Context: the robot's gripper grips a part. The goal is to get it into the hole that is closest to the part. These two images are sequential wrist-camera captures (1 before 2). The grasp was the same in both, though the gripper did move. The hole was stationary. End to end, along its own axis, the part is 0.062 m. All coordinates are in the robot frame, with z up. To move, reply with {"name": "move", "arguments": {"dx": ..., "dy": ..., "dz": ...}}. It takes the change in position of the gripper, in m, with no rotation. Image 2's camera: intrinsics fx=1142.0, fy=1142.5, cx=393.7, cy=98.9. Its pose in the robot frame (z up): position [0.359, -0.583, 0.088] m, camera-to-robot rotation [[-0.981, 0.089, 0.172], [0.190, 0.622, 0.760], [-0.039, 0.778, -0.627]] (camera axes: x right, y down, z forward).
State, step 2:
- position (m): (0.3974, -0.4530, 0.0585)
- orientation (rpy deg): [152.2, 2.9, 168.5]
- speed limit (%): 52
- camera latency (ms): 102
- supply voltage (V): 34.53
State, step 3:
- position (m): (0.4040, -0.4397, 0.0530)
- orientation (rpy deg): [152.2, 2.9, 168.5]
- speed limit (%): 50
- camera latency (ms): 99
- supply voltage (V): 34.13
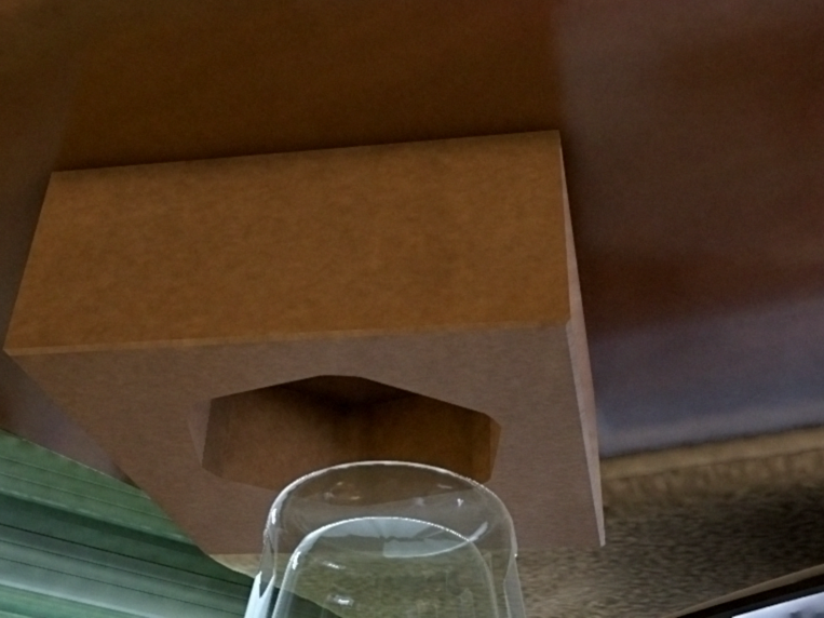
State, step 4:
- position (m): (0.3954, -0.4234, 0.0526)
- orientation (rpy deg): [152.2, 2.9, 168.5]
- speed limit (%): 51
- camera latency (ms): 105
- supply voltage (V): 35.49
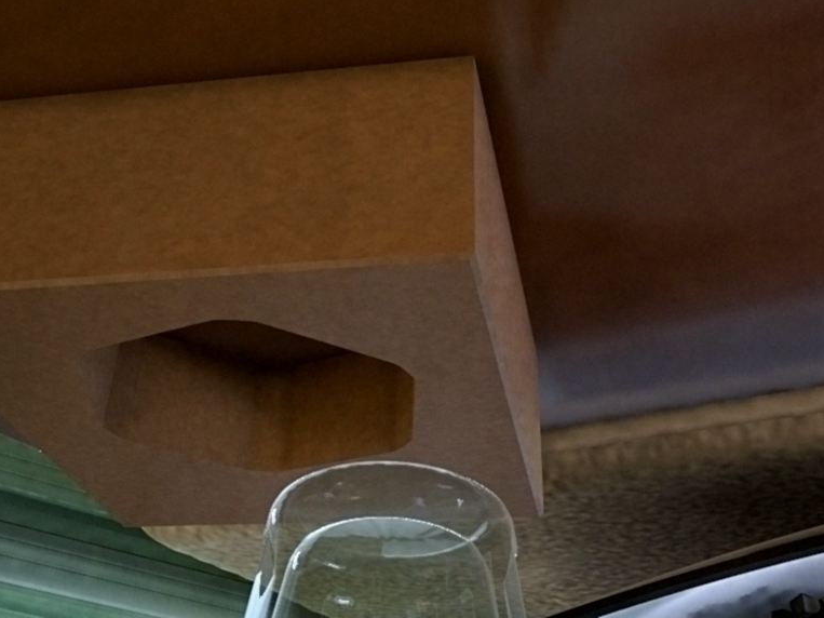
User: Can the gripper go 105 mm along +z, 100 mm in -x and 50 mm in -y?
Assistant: {"name": "move", "arguments": {"dx": -0.1000, "dy": -0.0500, "dz": 0.1050}}

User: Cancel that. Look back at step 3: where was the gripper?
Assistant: (0.4040, -0.4397, 0.0530)
